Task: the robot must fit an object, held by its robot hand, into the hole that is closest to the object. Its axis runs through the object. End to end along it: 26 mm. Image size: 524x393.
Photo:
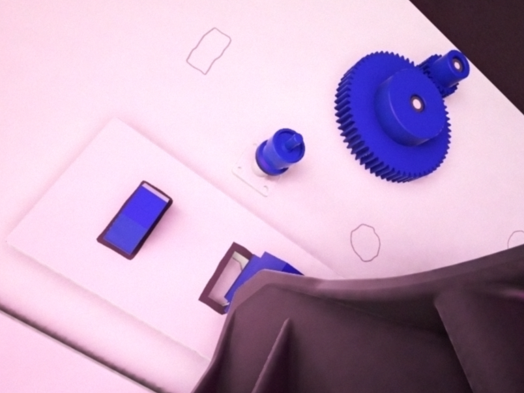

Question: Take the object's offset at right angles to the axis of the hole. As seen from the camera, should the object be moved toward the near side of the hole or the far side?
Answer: near
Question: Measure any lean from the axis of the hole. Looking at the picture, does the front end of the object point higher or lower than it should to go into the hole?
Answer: higher
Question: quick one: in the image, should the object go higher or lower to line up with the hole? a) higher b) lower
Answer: a
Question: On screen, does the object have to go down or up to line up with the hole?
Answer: Up
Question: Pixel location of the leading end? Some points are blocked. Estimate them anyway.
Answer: (248, 281)
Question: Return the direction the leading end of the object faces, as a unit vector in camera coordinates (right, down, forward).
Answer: [-0.43, -0.10, 0.90]
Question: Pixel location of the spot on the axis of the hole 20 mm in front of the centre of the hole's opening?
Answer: (255, 276)
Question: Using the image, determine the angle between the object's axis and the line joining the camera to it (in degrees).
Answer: 25°
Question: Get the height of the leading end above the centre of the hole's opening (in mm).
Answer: 7.8 mm
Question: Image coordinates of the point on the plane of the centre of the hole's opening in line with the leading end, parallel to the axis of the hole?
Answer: (239, 282)
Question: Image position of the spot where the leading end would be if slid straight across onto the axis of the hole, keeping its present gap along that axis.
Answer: (241, 278)
